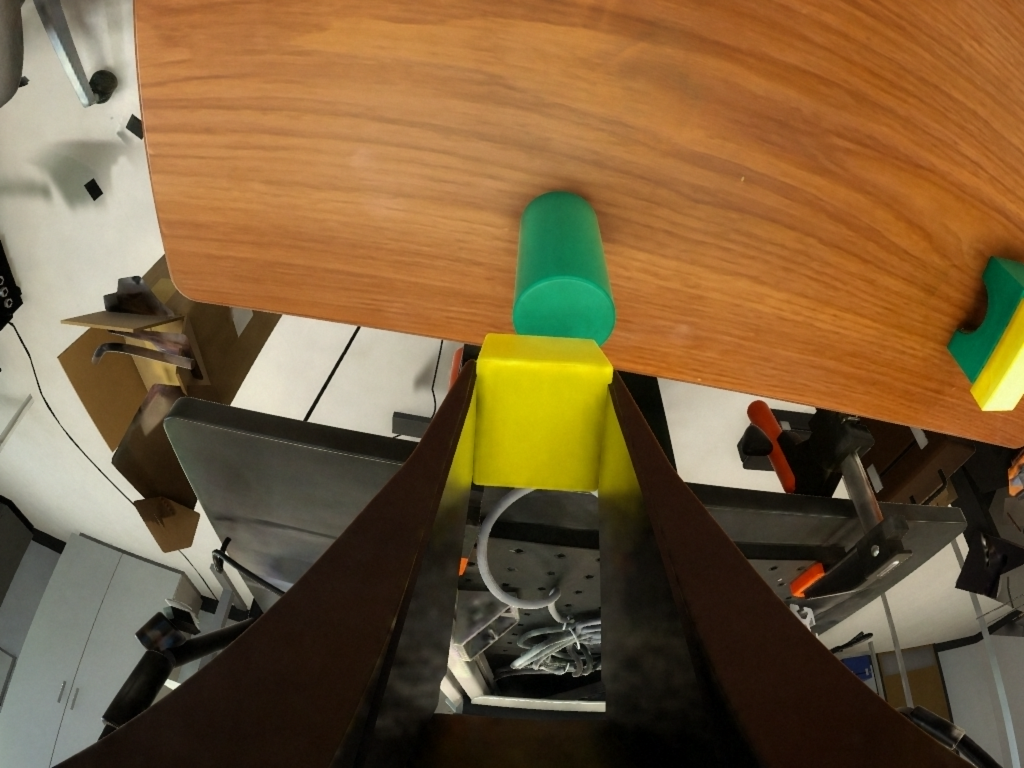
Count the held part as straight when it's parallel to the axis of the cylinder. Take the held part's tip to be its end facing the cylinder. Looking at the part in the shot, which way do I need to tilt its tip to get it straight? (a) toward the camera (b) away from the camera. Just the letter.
a
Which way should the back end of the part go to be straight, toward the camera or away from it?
Away from the camera, by 27°.
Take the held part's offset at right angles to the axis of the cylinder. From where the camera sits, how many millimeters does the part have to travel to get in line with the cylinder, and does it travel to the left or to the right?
7.6 mm, to the right
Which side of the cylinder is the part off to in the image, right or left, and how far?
Left, 7.6 mm
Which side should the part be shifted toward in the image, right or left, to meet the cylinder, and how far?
Right, 7.6 mm
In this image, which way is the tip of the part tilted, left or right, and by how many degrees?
Left, 2 degrees
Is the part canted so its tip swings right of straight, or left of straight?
Left
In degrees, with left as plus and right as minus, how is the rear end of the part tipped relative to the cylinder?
-2°
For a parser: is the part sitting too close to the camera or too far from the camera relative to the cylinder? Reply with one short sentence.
It is too far from the camera.
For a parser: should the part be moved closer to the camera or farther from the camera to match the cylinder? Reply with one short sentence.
It should be moved closer to the camera.
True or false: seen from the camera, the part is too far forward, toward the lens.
False
